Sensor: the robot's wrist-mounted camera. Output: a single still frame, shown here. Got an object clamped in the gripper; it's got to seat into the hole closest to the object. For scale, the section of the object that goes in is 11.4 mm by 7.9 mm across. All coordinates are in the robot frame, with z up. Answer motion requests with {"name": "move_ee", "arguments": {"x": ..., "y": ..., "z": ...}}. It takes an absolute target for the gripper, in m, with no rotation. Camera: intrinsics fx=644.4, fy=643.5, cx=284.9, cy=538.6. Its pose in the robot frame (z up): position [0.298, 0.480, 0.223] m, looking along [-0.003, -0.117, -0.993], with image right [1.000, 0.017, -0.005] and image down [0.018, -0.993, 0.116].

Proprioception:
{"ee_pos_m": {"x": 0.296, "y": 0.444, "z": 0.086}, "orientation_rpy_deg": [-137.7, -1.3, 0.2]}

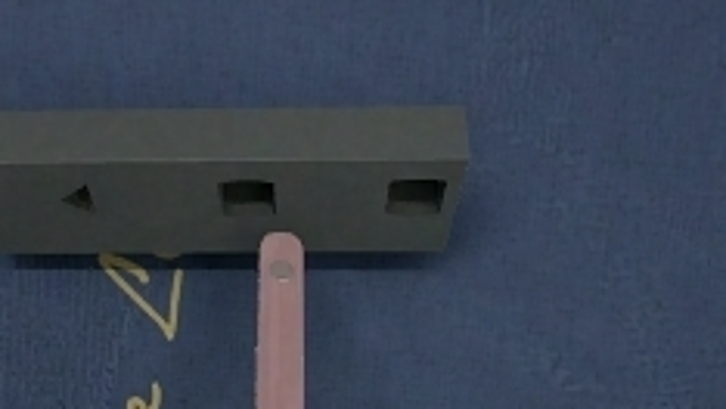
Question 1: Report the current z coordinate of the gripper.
0.086
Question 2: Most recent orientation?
[-137.7, -1.3, 0.2]
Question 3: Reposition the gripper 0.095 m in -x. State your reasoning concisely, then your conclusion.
Now at {"x": 0.296, "y": 0.444, "z": 0.086}
Move by {"x": -0.095, "y": 0.000, "z": 0.000}
x: 0.296 - 0.095 = 0.201
y: 0.444 + 0.000 = 0.444
z: 0.086 + 0.000 = 0.086
=> {"name": "move_ee", "arguments": {"x": 0.201, "y": 0.444, "z": 0.086}}
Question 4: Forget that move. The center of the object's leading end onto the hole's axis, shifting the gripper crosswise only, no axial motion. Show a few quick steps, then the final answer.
Now at {"x": 0.296, "y": 0.444, "z": 0.086}
Move by {"x": -0.010, "y": 0.000, "z": 0.000}
x: 0.296 - 0.010 = 0.286
y: 0.444 + 0.000 = 0.444
z: 0.086 + 0.000 = 0.086
=> {"name": "move_ee", "arguments": {"x": 0.286, "y": 0.444, "z": 0.086}}
